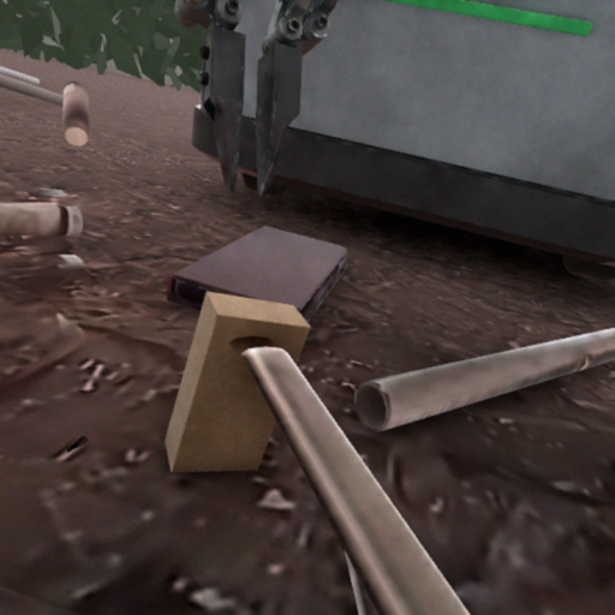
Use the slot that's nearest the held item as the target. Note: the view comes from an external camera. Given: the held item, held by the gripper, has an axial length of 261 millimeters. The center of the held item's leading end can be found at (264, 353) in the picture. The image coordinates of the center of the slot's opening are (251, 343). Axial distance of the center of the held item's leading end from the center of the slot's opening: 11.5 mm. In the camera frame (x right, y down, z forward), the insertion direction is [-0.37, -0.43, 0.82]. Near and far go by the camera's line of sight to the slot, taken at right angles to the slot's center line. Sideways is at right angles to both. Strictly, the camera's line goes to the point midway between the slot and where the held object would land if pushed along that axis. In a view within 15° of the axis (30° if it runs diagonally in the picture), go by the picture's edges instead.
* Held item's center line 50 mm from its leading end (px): (341, 477)
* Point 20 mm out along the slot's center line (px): (271, 379)
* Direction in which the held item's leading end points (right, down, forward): [-0.37, -0.40, 0.84]
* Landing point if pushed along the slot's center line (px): (253, 333)
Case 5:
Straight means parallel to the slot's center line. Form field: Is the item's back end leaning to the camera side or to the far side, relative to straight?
The back end leans 2° to the camera side.
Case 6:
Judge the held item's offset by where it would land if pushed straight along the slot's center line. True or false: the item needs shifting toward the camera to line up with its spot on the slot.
False
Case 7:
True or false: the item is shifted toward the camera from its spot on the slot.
True
